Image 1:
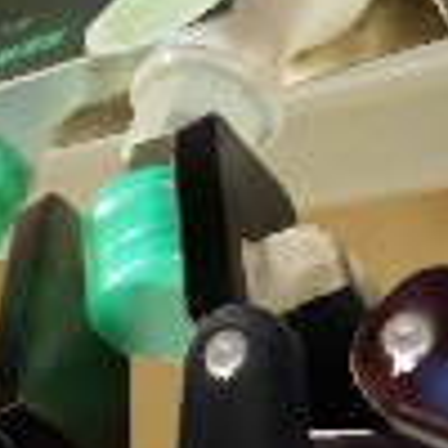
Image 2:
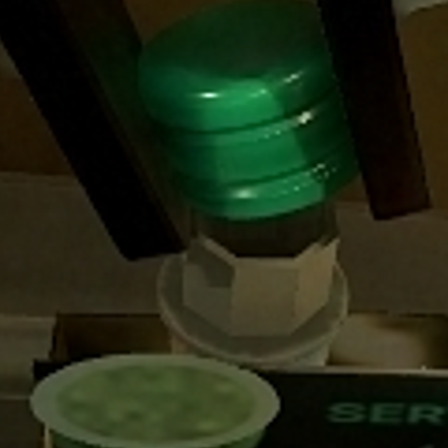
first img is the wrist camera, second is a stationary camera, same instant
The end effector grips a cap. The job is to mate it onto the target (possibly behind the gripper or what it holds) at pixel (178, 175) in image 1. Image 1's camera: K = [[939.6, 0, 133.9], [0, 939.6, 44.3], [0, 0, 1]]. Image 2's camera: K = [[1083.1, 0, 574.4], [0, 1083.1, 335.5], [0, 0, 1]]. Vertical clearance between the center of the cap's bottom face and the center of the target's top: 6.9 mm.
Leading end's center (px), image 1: (164, 219)
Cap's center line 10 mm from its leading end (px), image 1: (171, 273)
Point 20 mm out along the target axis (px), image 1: (137, 277)
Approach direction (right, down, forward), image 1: [0.32, -0.62, 0.71]
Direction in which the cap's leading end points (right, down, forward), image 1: [-0.07, -0.64, 0.76]
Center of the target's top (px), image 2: (262, 212)
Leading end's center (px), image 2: (277, 162)
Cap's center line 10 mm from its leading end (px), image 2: (255, 92)
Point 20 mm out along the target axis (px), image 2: (273, 91)
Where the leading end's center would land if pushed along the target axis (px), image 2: (274, 201)
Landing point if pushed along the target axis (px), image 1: (177, 186)
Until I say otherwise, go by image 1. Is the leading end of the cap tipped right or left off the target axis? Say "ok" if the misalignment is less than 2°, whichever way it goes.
Left
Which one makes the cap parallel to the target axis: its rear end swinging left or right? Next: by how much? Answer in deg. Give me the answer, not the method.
Left, 22°
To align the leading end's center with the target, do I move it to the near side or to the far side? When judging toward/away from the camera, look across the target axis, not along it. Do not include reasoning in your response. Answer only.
Near side
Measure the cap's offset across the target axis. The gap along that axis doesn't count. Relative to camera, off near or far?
Far
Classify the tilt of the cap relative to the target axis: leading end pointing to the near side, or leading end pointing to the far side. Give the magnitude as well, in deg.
Far side, 6°
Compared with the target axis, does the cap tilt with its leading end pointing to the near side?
No
